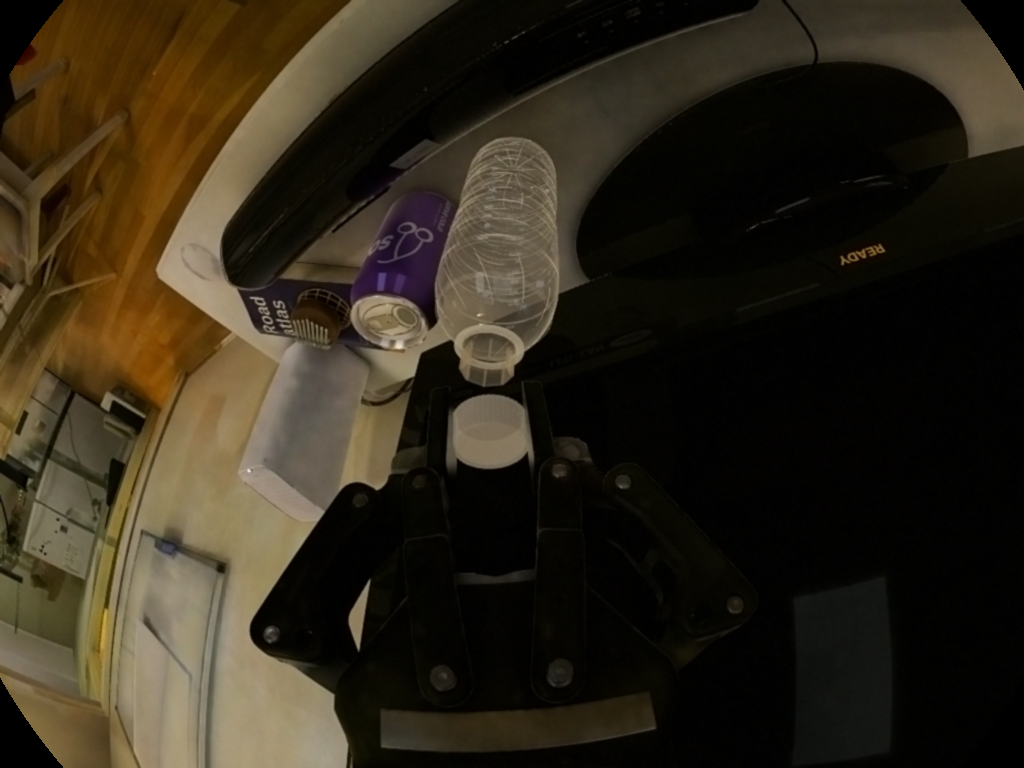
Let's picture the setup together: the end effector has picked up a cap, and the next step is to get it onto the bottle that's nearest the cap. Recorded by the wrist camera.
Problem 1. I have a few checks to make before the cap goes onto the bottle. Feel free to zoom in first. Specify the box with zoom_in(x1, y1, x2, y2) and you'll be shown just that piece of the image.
zoom_in(420, 310, 600, 490)
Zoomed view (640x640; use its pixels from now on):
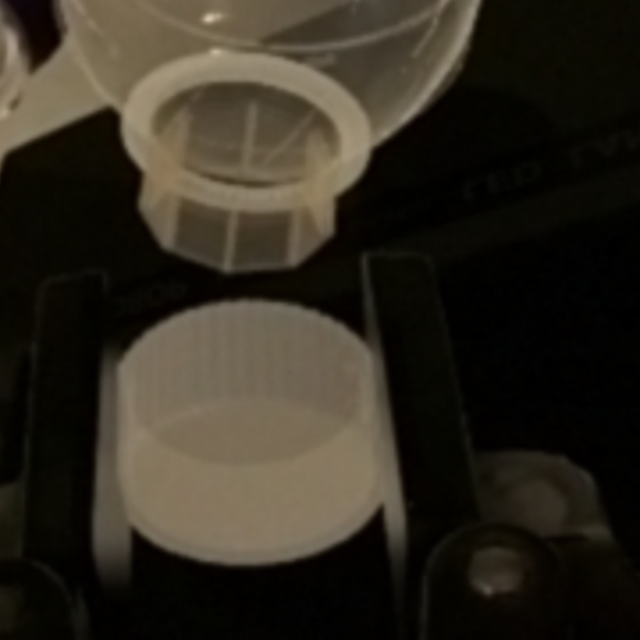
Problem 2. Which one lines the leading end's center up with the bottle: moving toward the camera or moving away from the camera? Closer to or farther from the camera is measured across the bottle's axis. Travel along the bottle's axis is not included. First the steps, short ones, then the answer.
Leading end at [246, 392], bottle at [236, 221]
Gap along the axis ≈ 26.9 mm
Pushed straight on, it lands at [268, 191]
Its miss has a component of 34.0 px toward the camera
Scale that way ≈ 4.72 px/mm
Offset = 34.0 / 4.72 = 7.2 mm
Final answer: away
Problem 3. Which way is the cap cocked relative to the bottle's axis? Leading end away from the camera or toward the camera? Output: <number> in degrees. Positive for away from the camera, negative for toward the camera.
14
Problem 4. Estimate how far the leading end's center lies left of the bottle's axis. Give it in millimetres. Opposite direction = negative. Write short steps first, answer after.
Leading end at [246, 392], bottle at [236, 221]
Gap along the axis ≈ 26.9 mm
Pushed straight on, it lands at [268, 191]
Its miss has a component of 28.4 px right
Scale that way ≈ 8.3 px/mm
Offset = 28.4 / 8.3 = 3.4 mm
Final answer: -3.4
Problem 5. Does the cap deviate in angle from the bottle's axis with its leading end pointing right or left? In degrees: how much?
left, 6°
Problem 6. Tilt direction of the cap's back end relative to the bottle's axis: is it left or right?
right
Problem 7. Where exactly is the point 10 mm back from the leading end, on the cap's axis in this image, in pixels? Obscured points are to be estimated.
[250, 465]
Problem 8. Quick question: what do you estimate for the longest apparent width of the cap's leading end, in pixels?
268 px
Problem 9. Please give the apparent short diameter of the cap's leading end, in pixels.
176 px
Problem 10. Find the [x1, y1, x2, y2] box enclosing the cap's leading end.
[113, 298, 380, 474]
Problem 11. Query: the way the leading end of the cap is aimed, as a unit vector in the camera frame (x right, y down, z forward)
[-0.07, -0.69, 0.72]
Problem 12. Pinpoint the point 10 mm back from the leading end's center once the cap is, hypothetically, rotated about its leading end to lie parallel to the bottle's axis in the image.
[238, 476]
